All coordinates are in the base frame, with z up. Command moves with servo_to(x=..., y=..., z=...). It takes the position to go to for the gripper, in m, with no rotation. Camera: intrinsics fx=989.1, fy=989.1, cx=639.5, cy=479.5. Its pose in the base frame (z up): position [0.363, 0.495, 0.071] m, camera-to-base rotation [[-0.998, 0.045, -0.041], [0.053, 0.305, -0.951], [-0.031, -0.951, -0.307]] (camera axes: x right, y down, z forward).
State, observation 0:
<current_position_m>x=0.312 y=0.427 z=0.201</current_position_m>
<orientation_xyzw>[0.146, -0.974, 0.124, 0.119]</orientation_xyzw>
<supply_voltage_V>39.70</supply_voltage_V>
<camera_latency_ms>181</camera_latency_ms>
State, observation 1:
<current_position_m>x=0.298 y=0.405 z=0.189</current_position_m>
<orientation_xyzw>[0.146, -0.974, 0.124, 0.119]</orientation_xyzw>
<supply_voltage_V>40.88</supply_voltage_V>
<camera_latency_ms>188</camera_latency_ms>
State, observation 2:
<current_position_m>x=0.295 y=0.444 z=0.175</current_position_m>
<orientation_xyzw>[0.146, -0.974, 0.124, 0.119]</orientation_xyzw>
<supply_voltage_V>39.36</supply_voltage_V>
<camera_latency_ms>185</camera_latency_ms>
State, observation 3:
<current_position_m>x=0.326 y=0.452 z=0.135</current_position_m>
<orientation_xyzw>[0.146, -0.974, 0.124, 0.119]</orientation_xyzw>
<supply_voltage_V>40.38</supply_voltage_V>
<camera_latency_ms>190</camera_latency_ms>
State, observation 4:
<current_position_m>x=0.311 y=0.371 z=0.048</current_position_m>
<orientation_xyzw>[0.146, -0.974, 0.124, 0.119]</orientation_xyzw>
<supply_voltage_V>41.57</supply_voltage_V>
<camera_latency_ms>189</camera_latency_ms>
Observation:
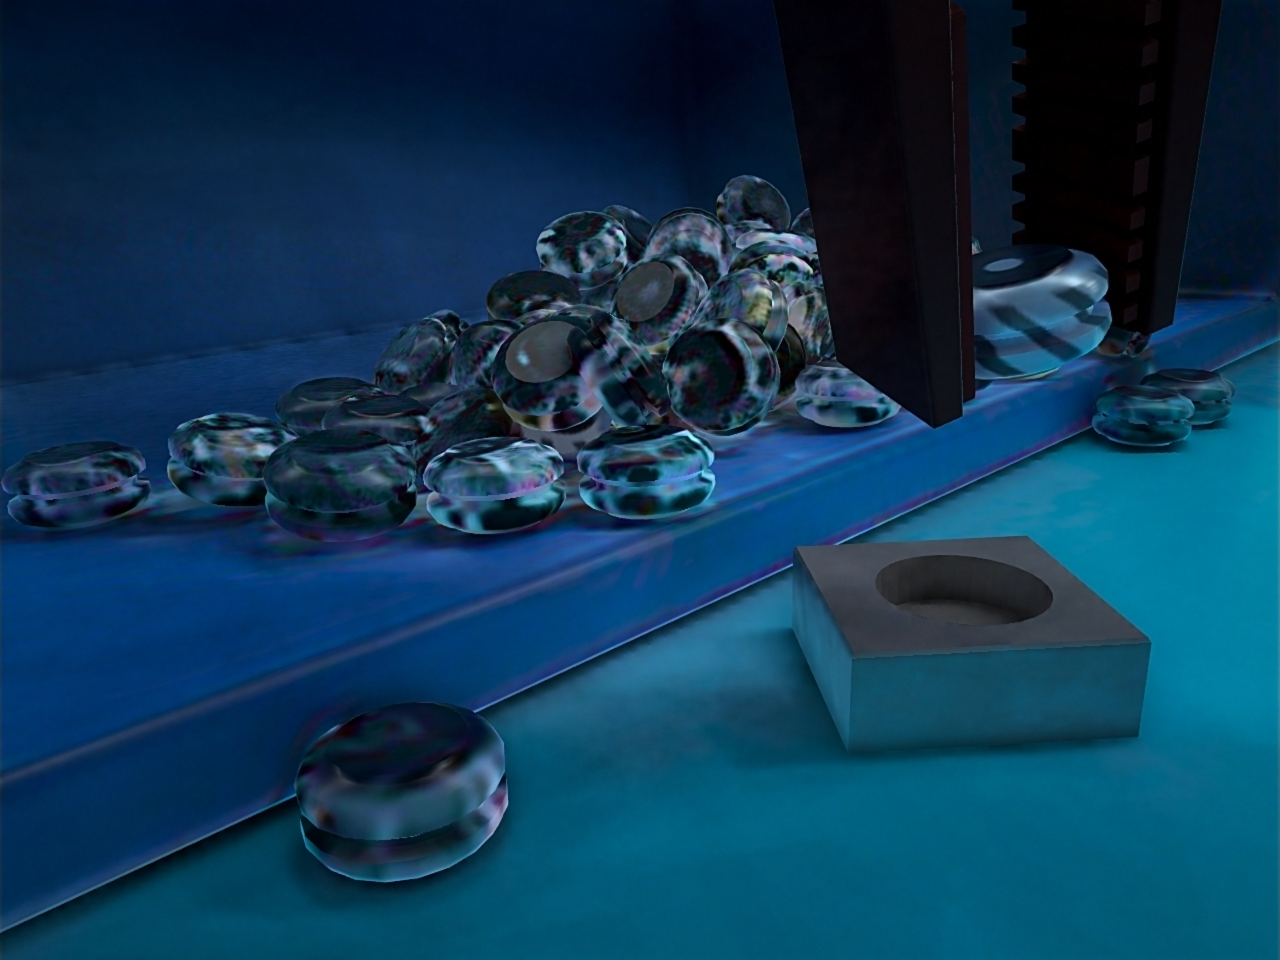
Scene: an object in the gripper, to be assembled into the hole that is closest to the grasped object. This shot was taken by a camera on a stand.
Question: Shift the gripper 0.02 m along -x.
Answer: servo_to(x=0.291, y=0.371, z=0.048)
